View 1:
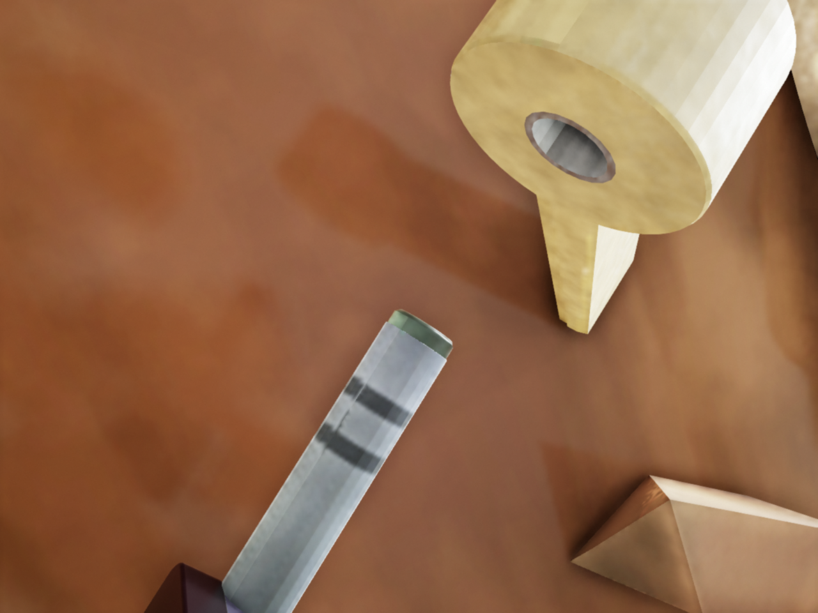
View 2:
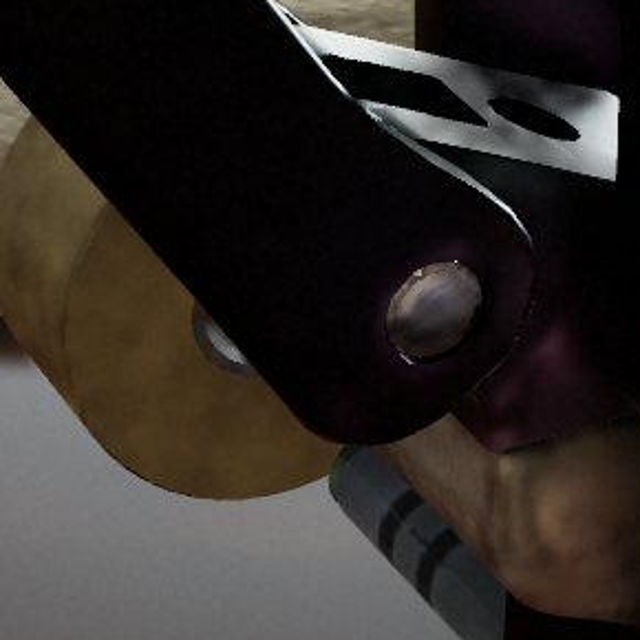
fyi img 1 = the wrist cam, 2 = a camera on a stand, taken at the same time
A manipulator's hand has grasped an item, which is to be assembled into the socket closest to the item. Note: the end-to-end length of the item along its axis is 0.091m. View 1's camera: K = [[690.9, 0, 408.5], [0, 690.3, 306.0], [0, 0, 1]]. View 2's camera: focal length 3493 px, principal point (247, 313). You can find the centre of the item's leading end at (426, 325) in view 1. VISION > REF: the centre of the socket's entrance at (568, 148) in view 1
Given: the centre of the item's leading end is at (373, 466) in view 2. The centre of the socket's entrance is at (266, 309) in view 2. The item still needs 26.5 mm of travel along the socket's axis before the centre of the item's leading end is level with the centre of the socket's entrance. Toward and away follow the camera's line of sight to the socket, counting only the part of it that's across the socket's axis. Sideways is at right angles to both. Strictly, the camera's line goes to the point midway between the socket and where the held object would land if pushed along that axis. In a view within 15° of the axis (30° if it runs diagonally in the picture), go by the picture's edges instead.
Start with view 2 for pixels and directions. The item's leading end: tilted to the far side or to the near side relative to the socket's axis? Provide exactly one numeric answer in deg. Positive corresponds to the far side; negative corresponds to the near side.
-5
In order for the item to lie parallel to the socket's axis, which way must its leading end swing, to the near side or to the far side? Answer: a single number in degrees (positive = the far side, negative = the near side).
5
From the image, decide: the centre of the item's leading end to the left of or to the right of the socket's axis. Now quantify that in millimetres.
2.2 mm left
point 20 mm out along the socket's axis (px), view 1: (476, 289)
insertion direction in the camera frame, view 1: [0.55, -0.82, 0.17]
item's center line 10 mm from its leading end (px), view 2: (438, 534)
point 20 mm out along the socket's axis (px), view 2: (368, 415)
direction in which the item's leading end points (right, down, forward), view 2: [-0.42, -0.43, 0.80]
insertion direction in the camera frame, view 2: [-0.36, -0.39, 0.85]
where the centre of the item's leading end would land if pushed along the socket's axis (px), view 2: (238, 321)
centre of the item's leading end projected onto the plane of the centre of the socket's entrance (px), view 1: (552, 136)
